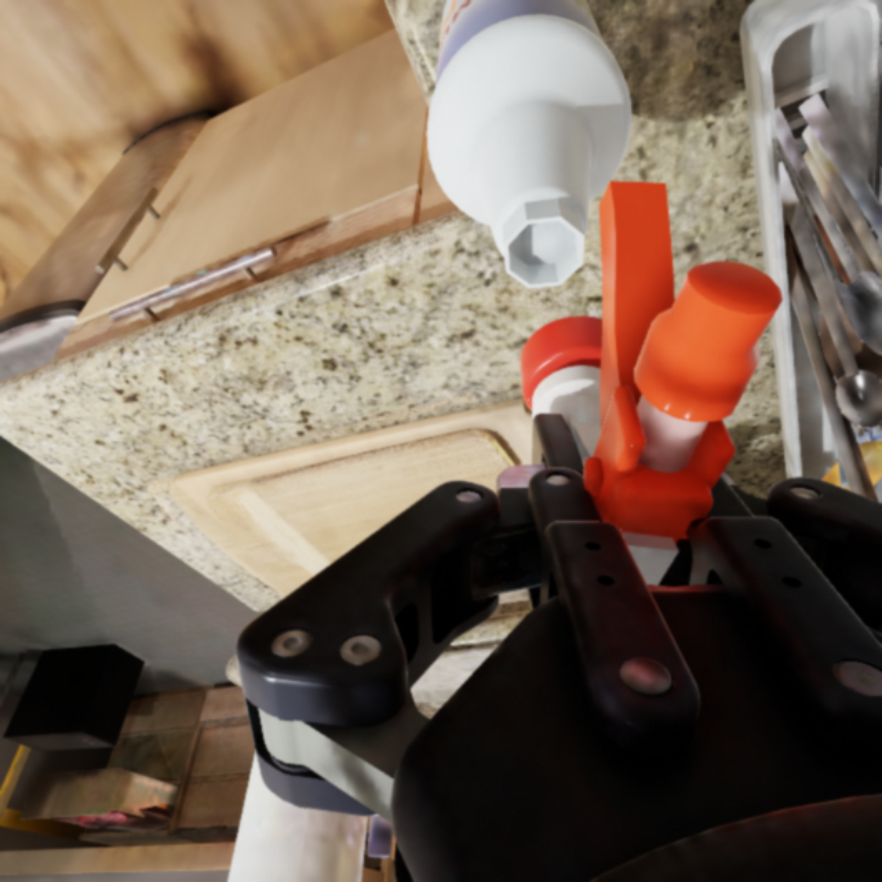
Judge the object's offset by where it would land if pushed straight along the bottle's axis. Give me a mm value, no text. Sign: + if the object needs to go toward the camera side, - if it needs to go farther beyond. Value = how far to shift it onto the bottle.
17.4

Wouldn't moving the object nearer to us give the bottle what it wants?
Yes

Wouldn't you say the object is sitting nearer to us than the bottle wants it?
No

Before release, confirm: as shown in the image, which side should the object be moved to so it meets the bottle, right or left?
Left

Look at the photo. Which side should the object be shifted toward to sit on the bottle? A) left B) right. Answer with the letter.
A

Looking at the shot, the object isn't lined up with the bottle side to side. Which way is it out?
Right
